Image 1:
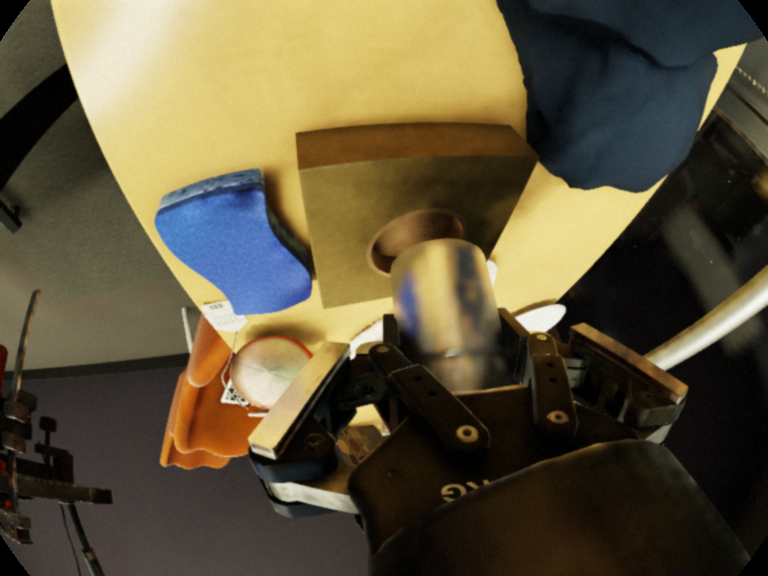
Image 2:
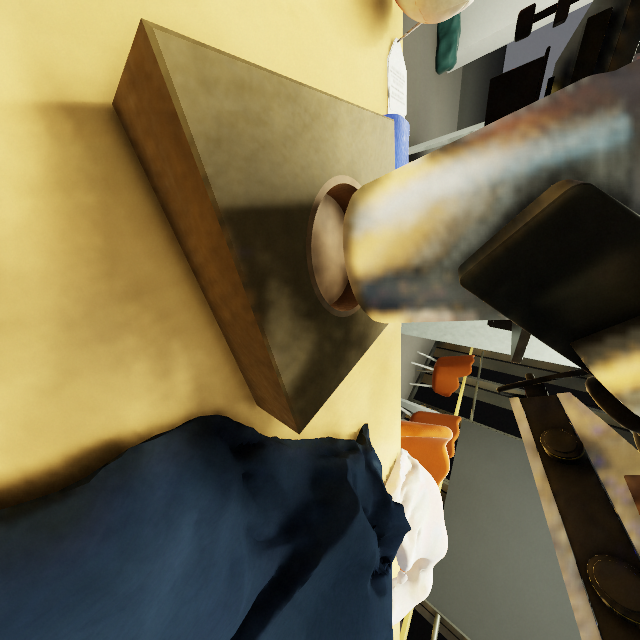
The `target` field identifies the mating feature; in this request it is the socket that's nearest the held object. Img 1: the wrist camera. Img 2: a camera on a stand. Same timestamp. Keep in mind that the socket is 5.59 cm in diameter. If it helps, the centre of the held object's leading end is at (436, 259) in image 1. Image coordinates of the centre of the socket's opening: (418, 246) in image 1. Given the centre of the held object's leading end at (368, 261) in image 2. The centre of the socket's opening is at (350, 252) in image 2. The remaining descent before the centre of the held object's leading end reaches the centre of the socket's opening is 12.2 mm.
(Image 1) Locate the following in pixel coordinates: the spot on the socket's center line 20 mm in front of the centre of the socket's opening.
(429, 274)
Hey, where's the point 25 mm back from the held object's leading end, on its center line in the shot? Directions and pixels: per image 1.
(443, 301)
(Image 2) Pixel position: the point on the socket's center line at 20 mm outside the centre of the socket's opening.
(392, 250)
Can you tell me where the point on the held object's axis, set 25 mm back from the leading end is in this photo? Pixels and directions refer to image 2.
(435, 245)
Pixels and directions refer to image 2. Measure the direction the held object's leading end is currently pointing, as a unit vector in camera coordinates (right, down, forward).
[-0.82, 0.06, 0.58]
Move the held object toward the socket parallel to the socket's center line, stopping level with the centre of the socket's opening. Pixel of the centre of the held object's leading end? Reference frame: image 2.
(343, 261)
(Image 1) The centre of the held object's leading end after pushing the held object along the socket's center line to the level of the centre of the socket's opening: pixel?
(429, 242)
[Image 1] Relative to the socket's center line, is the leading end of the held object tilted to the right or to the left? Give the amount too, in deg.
11° right
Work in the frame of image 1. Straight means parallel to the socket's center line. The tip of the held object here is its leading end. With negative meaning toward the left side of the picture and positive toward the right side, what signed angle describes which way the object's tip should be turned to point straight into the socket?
-11°
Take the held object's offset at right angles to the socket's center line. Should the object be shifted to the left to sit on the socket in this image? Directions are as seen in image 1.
Yes
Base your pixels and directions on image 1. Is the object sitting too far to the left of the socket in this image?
No
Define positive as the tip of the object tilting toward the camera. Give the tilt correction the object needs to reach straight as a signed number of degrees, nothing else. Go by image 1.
-5
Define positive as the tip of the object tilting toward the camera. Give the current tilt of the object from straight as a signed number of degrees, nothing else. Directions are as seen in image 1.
5
